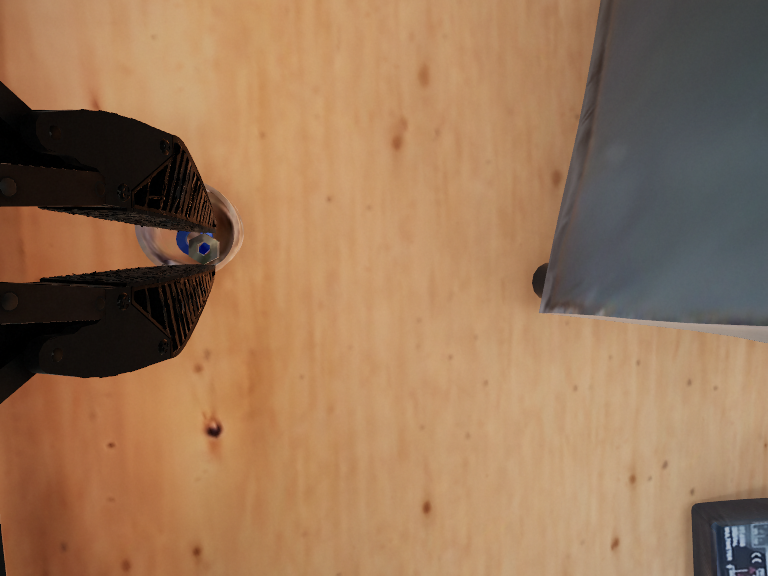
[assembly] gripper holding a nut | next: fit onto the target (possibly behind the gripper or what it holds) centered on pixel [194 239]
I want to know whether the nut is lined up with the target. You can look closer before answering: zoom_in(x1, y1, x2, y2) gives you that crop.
zoom_in(150, 180, 280, 310)
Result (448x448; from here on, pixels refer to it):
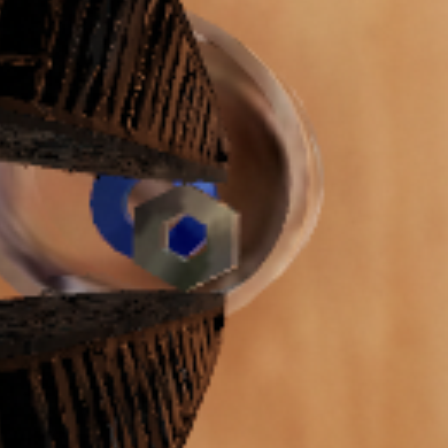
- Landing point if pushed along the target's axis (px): x=220, y=236
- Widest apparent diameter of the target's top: 126 px
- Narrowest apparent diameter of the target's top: 117 px
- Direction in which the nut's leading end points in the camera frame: [-0.19, -0.08, 0.98]
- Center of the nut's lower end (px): x=191, y=237
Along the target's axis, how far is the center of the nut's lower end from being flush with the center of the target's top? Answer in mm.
Unclear when looking along the axis: roughly 19 to 44 mm. A side view would settle it.
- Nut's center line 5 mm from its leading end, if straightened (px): x=183, y=237
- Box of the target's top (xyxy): [90, 145, 214, 263]
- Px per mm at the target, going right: 7.9
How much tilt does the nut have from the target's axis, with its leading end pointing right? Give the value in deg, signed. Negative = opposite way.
1
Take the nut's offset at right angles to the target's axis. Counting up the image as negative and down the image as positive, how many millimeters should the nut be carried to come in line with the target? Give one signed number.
-4.3 mm
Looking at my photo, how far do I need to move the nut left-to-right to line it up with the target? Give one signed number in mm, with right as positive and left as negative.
-8.5 mm
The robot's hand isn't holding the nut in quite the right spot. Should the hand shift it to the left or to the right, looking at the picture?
It should shift it to the left.
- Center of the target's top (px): x=152, y=204
